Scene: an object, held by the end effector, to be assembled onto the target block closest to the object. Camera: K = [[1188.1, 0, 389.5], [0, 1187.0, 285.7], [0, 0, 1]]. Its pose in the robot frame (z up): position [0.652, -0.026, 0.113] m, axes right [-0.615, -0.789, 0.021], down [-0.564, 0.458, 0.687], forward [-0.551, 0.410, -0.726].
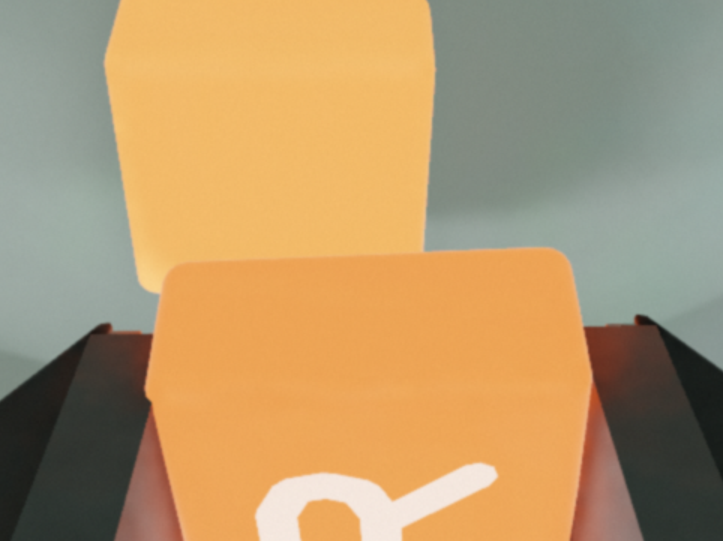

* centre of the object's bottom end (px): (374, 378)
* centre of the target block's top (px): (274, 191)
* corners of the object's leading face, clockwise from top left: (162, 251), (569, 235), (545, 480), (217, 492)
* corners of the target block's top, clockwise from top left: (100, 59), (435, 63), (419, 301), (139, 300)
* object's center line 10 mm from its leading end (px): (375, 473)
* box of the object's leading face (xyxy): [162, 235, 569, 492]
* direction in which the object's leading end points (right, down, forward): [-0.02, -0.70, 0.72]
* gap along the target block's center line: 25.9 mm
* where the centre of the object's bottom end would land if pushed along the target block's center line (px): (371, 186)
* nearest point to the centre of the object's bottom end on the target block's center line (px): (259, 383)
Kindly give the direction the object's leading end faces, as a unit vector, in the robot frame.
[0.01, -0.01, -1.00]
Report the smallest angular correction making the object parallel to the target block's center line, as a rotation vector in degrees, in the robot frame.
[1, 1, 0]
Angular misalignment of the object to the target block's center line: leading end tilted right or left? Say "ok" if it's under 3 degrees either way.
ok
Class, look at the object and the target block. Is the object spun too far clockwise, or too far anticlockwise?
anticlockwise
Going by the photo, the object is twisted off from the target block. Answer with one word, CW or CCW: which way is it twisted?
CCW
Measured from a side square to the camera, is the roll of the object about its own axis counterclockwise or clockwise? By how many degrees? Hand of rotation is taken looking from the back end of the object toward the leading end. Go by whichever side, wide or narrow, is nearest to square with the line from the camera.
counterclockwise, 2 degrees
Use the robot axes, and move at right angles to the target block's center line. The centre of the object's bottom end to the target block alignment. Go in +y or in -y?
+y
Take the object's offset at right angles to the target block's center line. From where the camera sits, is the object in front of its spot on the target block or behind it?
in front
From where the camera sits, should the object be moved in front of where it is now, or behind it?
behind
